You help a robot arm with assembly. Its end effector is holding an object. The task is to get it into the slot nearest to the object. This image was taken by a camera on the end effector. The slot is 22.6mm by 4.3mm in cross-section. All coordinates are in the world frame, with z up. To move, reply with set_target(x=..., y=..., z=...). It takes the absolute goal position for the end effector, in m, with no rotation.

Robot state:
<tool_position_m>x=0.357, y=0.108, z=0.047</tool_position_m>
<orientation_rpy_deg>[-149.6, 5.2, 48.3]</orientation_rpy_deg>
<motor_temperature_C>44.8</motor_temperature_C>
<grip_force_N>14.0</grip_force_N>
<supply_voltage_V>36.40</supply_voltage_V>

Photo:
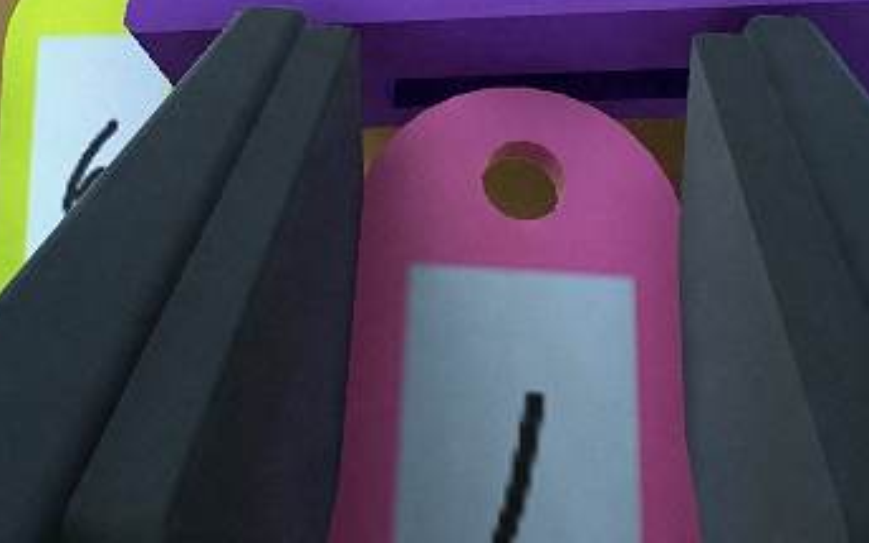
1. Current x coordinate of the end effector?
0.357 m
